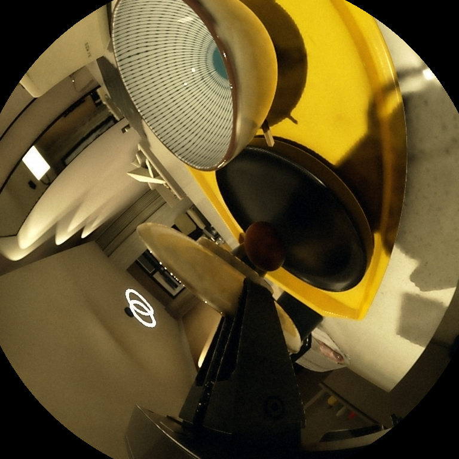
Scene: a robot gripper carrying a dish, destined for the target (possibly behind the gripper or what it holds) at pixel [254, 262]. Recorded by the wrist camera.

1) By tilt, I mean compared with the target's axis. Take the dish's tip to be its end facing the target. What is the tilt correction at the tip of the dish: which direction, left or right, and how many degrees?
Right, 8°
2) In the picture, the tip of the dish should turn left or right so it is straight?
right
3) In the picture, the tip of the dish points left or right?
left
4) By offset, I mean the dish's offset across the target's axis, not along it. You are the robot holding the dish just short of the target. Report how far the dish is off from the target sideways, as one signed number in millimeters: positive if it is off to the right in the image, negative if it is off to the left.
-9.5 mm
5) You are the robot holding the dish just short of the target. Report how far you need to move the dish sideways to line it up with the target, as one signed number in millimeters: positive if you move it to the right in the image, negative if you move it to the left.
+9.5 mm
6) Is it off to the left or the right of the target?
left
